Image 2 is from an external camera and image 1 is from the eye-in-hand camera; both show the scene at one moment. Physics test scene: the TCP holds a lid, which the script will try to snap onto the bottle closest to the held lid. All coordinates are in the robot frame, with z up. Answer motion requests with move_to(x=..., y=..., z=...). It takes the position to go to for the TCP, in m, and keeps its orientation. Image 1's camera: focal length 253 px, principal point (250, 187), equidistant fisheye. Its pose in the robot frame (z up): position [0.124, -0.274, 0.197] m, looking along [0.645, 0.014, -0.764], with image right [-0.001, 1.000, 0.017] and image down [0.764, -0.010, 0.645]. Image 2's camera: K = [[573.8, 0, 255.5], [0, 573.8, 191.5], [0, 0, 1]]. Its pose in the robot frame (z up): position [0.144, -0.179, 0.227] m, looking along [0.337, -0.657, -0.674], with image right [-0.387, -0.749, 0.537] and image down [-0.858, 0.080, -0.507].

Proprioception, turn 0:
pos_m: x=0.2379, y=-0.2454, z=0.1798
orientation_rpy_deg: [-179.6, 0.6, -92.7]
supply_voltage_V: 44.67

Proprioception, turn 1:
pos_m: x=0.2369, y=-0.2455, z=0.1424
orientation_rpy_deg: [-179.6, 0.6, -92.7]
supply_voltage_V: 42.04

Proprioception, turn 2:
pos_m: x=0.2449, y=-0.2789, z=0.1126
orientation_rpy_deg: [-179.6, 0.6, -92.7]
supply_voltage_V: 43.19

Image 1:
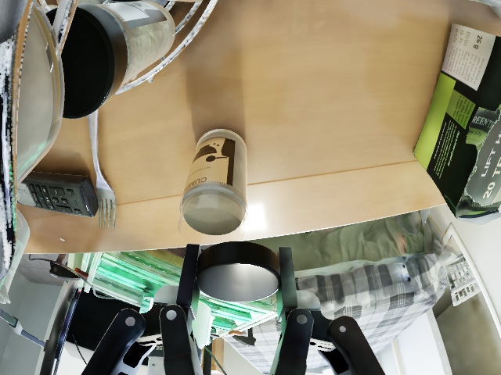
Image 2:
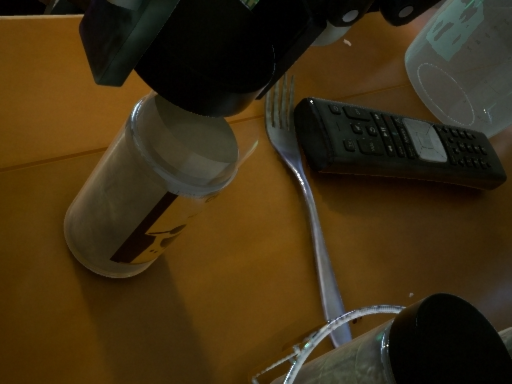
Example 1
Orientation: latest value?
[-179.6, 0.6, -92.7]

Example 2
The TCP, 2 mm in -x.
move_to(x=0.2429, y=-0.2789, z=0.1126)

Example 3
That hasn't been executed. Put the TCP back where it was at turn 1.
move_to(x=0.2369, y=-0.2455, z=0.1424)

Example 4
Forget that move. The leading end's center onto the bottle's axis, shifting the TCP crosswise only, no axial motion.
move_to(x=0.2390, y=-0.2951, z=0.1126)
